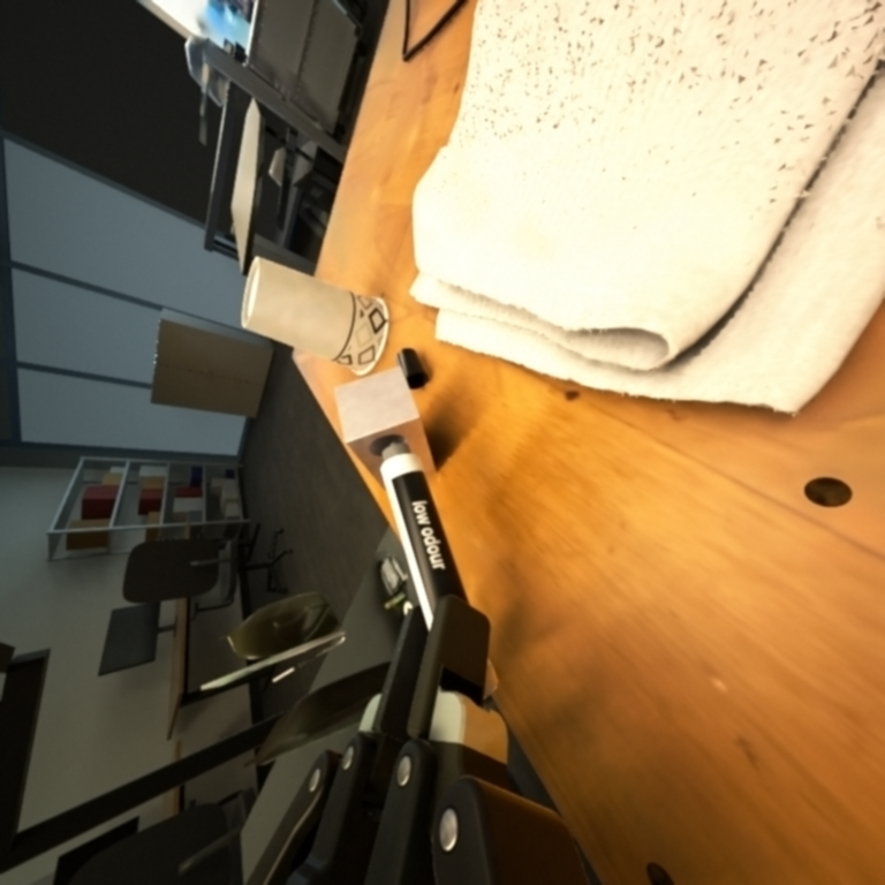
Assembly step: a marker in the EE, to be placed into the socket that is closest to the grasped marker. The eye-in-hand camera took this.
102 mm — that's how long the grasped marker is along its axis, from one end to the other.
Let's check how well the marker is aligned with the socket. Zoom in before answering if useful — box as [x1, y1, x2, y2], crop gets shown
[270, 370, 460, 560]
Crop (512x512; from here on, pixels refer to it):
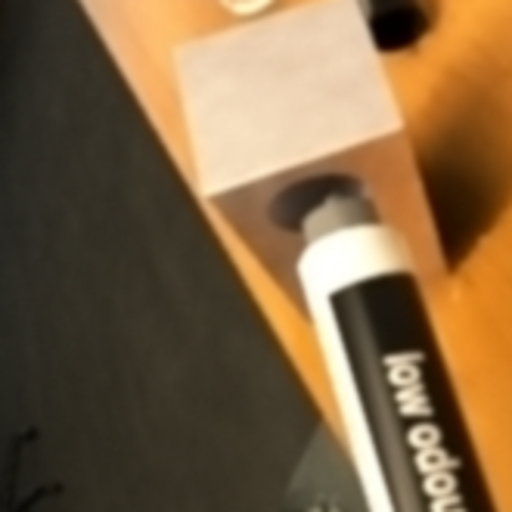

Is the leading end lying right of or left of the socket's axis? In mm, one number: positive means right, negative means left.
+3.0

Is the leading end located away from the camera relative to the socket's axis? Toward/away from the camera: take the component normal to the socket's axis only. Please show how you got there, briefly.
Leading end at (333, 195), socket at (319, 204)
Gap along the axis ≈ 2.6 mm
Pushed straight in, it lands at (330, 183)
Its miss has a component of 17.2 px toward the camera
Scale that way ≈ 2.93 px/mm
Offset = 17.2 / 2.93 = 5.9 mm
So: no

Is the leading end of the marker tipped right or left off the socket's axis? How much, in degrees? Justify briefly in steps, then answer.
Leading end at (333, 195)
50 mm back along its center line: (423, 474)
If it were straight, that would be at (416, 470)
The difference has a component of 6.3 px right
At about 6.7 px/mm, that's 6.3 / 6.7 = 0.9 mm
Its back end leans asin(0.9 / 50) = 1° that way, so its leading end points left
So: left, 1°

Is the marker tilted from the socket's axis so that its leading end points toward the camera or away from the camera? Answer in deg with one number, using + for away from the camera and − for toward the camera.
-7

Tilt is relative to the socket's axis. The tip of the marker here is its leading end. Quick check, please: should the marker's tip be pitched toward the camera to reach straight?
No
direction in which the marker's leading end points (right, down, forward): [-0.34, -0.86, 0.37]
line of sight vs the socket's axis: 58°
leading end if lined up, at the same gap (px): (322, 216)
